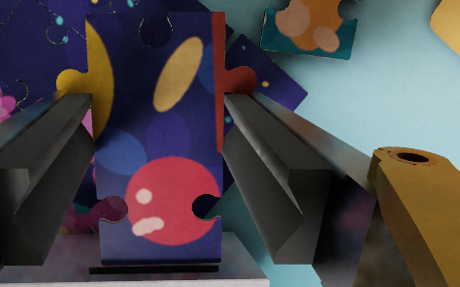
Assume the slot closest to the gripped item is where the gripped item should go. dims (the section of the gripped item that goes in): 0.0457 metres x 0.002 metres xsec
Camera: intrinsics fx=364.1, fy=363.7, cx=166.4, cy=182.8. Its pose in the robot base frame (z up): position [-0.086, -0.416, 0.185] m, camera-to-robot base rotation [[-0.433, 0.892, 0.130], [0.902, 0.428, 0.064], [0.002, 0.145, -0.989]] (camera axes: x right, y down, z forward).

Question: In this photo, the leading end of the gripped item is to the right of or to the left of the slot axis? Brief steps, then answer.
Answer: Leading end at [161, 263], slot at [154, 269]
Gap along the axis ≈ 2.5 mm
Pushed straight in, it lands at [161, 269]
Its miss has a component of 7.4 px right
Scale that way ≈ 2.61 px/mm
Offset = 7.4 / 2.61 = 2.8 mm
Answer: Right

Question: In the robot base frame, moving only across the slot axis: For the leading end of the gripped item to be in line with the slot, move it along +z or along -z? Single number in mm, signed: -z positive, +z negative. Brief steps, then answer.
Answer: Move right ≈ -2.8 mm, along [-0.44, 0.90, -0.03]
Move to the far side ≈ -0.2 mm, along [0.01, -0.02, -1.00]
z: -2.8 × -0.03 + -0.2 × -1.0 = 0.3 mm
Answer: -0.3

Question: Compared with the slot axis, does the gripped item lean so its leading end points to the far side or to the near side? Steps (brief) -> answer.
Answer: If it were straight, the gripped item would be seen about 69° from end-on
It's seen about 64° from end-on
Its tail end leans 69 - 64 = 5° to the near side, so its leading end points to the far side
Answer: Far side

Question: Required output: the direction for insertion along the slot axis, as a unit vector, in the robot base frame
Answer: [0.90, 0.44, 0.00]

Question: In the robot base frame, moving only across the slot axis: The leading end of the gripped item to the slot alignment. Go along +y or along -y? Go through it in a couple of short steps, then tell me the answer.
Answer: Move right ≈ -2.8 mm, along [-0.44, 0.90, -0.03]
Move to the far side ≈ -0.2 mm, along [0.01, -0.02, -1.00]
y: -2.8 × 0.9 + -0.2 × -0.02 = -2.5 mm
Answer: -y

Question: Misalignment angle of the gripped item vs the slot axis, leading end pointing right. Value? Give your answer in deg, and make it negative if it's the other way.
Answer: 1

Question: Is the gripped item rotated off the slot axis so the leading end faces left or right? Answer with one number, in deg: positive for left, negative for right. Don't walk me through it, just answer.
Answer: -1

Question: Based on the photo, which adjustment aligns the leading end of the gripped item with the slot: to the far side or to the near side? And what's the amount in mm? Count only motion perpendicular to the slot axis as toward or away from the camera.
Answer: Near side, 0.2 mm

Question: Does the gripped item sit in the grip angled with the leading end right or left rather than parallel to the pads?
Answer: Right

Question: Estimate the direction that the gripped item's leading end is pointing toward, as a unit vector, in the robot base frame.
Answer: [0.89, 0.45, -0.08]

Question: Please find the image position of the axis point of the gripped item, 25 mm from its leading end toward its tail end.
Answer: [159, 200]

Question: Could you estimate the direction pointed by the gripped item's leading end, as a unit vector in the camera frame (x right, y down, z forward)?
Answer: [0.02, 0.97, 0.23]

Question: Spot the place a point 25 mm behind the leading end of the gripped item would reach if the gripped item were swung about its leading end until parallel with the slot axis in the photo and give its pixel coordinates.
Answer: [160, 198]

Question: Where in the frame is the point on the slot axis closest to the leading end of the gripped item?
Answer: [153, 263]

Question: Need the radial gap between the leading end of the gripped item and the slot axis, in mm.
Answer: 2.8 mm
